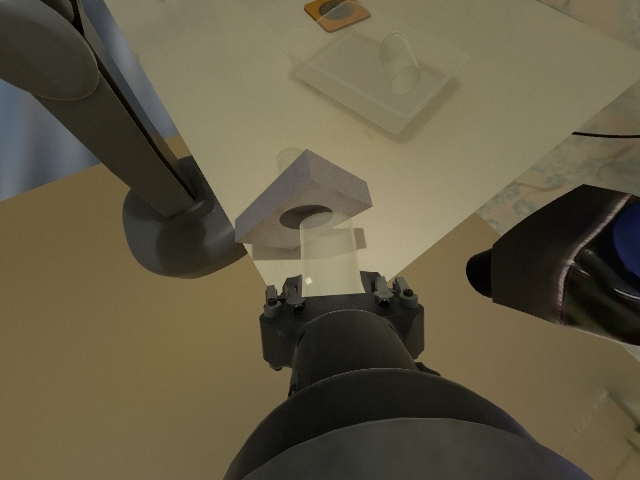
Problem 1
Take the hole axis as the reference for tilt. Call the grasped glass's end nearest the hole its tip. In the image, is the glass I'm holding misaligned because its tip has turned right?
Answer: Yes
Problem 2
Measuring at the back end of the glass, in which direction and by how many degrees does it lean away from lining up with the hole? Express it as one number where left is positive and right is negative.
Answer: +4°
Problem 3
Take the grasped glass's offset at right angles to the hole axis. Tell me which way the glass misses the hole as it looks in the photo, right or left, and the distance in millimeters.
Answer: Right, 22 millimeters
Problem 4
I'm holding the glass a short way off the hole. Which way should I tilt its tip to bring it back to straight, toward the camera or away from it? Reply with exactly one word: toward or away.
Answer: toward
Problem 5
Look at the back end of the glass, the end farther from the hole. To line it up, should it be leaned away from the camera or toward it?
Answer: Away
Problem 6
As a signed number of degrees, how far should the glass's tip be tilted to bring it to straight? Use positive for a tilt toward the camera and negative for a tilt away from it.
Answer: +4°
